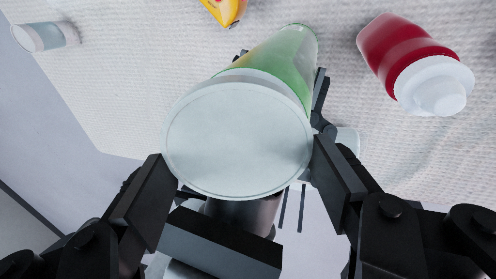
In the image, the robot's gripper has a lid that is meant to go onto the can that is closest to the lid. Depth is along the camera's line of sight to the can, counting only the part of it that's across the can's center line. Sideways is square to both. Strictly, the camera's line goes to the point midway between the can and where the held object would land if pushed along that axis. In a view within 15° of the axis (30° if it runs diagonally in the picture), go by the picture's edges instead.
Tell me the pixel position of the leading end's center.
[238, 144]

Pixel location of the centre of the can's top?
[248, 126]

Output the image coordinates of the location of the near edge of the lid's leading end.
[270, 81]

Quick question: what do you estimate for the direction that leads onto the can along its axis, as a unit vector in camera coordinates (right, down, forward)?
[0.29, -0.57, 0.77]

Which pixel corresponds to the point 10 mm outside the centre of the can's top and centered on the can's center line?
[242, 136]

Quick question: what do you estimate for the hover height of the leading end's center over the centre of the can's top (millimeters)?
19 mm

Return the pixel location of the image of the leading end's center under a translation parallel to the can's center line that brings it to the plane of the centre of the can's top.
[249, 124]

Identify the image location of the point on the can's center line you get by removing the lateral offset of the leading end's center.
[237, 146]

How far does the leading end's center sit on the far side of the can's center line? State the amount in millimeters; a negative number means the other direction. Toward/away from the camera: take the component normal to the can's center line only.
-1

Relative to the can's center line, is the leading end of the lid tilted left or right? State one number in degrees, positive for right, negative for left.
-17
